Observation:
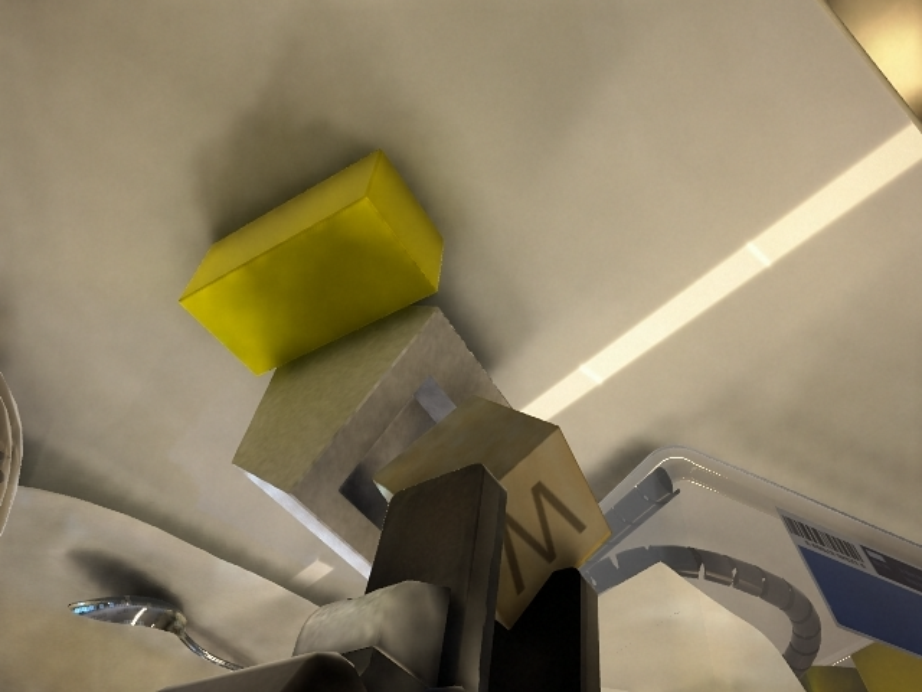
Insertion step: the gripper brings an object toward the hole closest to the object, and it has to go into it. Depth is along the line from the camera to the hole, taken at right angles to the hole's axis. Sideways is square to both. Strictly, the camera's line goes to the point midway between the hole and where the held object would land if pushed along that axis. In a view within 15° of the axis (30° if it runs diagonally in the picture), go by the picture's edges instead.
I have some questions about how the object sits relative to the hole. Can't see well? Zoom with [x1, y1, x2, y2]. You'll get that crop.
[160, 252, 600, 692]
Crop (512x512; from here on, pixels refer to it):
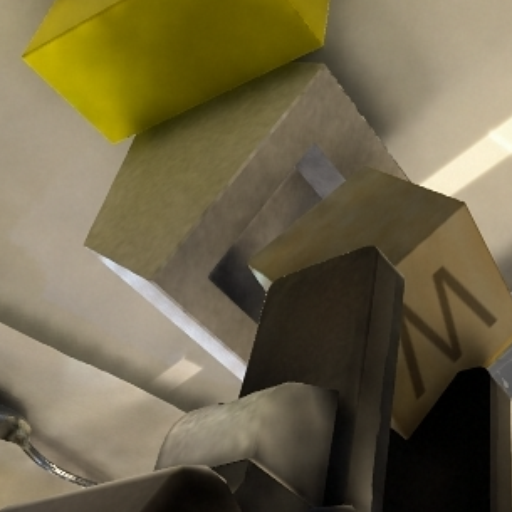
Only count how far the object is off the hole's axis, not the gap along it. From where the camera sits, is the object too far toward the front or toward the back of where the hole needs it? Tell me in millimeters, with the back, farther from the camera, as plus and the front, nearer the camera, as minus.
-3 mm
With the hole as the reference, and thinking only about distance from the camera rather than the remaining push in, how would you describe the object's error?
Closer to the camera than the target
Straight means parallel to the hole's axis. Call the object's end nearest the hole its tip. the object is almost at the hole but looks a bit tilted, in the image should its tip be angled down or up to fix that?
its tip should be angled down.
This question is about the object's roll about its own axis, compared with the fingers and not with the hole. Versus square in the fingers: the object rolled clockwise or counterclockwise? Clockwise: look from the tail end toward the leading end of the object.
Clockwise
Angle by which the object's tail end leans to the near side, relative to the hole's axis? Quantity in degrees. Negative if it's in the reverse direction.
7
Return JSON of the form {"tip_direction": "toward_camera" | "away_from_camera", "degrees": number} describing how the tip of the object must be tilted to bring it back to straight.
{"tip_direction": "toward_camera", "degrees": 7}
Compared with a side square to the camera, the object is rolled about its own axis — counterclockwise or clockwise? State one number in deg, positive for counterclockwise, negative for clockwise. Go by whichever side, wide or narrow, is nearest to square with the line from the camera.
-20
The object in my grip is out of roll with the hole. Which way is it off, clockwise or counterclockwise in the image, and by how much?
Clockwise, by 9°.
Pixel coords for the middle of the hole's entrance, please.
(310, 257)
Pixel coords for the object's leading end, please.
(342, 268)
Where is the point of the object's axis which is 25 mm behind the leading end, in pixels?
(419, 319)
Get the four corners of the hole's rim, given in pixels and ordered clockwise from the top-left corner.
(313, 140), (395, 241), (308, 372), (207, 277)
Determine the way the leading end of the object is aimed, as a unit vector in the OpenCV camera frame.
[-0.53, -0.17, 0.83]
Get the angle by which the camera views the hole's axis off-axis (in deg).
41 deg
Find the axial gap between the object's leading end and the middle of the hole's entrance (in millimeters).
13 mm
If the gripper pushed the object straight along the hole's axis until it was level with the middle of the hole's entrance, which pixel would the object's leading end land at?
(300, 252)
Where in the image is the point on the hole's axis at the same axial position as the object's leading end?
(352, 273)
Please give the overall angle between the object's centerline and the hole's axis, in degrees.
10 deg
